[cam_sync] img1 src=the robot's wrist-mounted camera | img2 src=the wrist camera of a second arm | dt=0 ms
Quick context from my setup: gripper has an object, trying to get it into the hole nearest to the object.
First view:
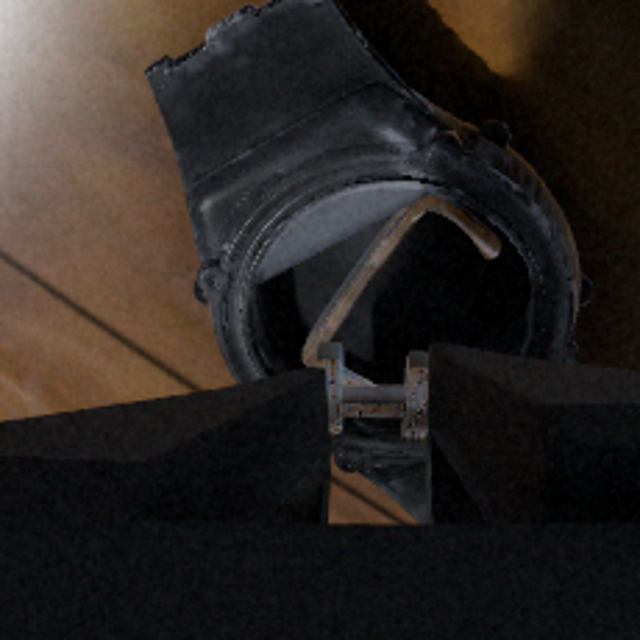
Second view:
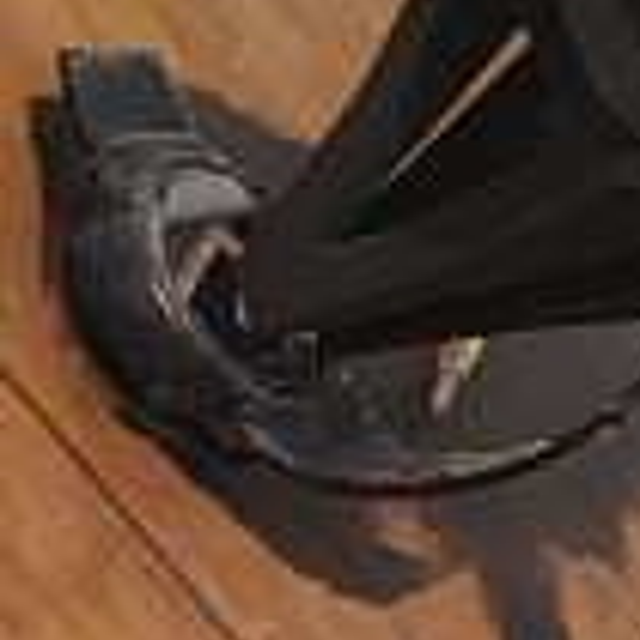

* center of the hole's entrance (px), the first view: [392, 322]
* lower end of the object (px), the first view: [374, 384]
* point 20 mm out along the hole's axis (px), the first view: [392, 416]
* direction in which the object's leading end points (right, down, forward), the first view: [-0.03, -0.60, 0.80]
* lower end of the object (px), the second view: [266, 302]
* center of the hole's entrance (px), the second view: [248, 281]
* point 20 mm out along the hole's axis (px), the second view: [364, 228]
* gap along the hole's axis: 4 mm
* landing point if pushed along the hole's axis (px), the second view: [244, 312]
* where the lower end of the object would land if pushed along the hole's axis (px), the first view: [374, 368]

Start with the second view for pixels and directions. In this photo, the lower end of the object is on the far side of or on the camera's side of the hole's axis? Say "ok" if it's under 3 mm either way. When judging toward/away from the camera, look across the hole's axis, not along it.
camera's side

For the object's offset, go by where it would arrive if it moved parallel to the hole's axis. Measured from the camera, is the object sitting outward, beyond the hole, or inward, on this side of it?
Inward

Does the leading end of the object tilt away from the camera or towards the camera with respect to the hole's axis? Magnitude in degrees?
4 degrees away

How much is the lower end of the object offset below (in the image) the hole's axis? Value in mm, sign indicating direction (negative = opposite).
4
